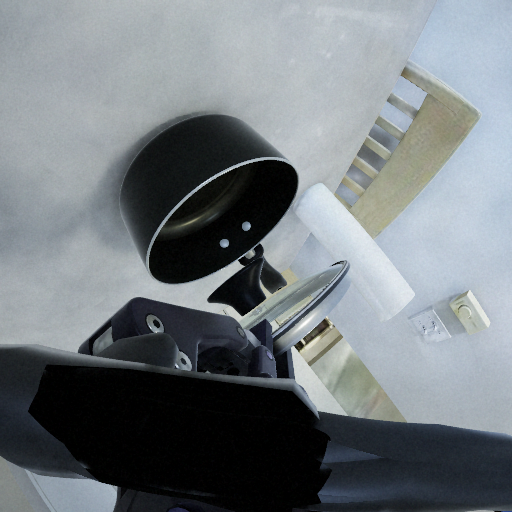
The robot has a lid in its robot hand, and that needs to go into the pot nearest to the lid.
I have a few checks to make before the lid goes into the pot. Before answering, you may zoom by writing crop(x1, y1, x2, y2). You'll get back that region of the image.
crop(0, 120, 300, 420)
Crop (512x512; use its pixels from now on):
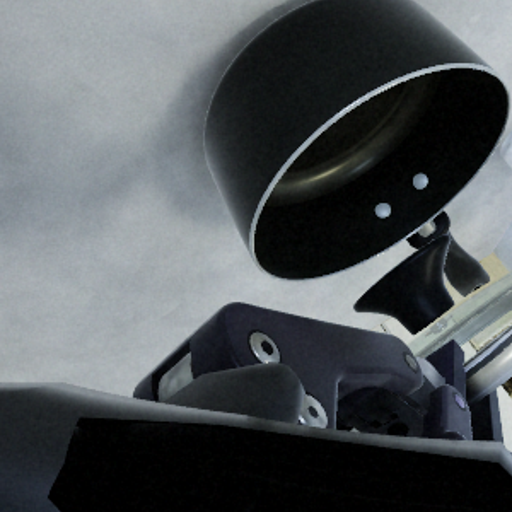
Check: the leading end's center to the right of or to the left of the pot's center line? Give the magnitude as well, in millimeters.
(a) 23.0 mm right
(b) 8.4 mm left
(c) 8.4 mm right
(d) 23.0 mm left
d
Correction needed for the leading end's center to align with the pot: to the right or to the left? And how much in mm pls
23.0 mm right
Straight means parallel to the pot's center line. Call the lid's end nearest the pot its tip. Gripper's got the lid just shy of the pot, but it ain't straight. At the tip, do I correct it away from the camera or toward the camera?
Away
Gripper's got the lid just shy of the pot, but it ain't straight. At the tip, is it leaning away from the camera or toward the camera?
Toward
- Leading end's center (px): (394, 267)
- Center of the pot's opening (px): (392, 189)
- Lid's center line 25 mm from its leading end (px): (424, 307)
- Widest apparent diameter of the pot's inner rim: 302 px
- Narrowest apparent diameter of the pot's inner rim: 135 px
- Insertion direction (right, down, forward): [-0.58, -0.76, 0.29]
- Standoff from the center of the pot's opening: 35.5 mm
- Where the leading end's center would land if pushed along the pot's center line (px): (357, 215)
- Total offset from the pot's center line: 23.0 mm
